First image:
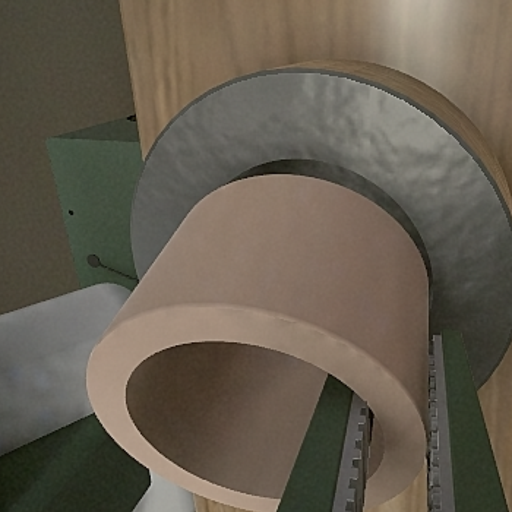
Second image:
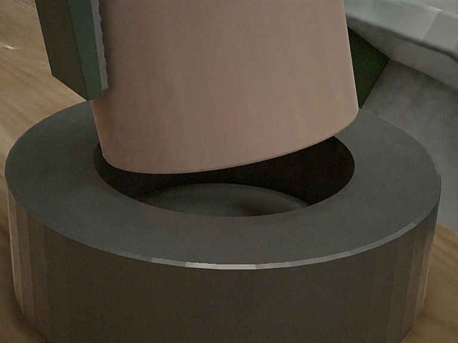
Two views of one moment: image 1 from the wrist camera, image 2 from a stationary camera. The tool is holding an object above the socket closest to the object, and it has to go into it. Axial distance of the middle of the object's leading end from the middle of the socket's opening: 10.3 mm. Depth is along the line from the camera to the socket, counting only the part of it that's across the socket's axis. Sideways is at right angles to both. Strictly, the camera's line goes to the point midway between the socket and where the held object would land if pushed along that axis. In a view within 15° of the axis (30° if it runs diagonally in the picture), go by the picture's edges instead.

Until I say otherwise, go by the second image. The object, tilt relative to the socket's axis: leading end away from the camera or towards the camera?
towards
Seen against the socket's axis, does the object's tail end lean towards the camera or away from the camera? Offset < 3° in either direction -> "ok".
away
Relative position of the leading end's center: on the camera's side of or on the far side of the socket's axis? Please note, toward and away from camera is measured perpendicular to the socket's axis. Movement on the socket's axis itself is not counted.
camera's side
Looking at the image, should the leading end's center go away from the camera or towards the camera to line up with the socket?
away
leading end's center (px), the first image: (299, 284)
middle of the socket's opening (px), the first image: (308, 279)
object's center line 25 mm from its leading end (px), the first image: (279, 346)
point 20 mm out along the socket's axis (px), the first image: (287, 310)
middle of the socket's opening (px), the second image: (224, 155)
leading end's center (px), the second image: (230, 129)
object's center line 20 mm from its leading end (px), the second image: (218, 66)
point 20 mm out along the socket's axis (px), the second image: (226, 95)
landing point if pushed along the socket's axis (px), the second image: (229, 159)
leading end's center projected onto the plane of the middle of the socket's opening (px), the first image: (309, 269)
